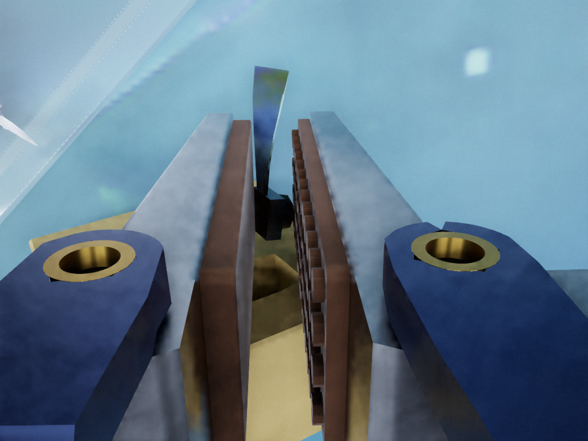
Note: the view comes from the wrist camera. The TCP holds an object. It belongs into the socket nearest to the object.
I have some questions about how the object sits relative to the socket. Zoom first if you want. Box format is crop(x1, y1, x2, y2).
crop(150, 70, 440, 360)
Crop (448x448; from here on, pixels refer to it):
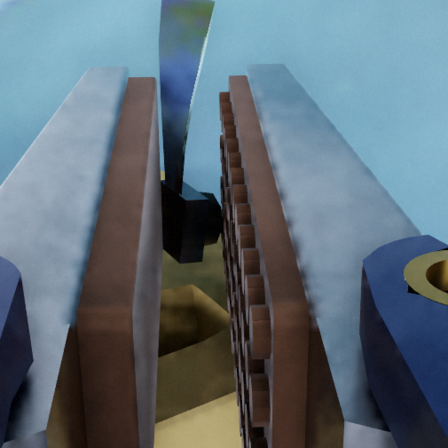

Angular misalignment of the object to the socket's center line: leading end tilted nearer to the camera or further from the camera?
Nearer

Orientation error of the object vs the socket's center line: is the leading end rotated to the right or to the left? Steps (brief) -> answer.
Leading end at (186, 250)
20 mm back along its center line: (200, 79)
If it were straight, that would be at (166, 82)
The difference has a component of 34.5 px to the right
At about 9.35 px/mm, that's 34.5 / 9.35 = 3.7 mm
Its rear end leans asin(3.7 / 20) = 11° that way, so its leading end points to the left
=> Left

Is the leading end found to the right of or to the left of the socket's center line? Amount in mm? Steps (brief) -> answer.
Leading end at (186, 250), socket at (168, 318)
Gap along the axis ≈ 4.5 mm
Pushed straight in, it lands at (190, 284)
Its miss has a component of 26.2 px to the right
Scale that way ≈ 8.77 px/mm
Offset = 26.2 / 8.77 = 3.0 mm
=> Right, 3.0 mm

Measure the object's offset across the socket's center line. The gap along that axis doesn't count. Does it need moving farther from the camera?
No.
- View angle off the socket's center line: 60°
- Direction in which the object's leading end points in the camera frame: [-0.09, 0.93, 0.36]
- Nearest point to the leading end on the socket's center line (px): (163, 282)
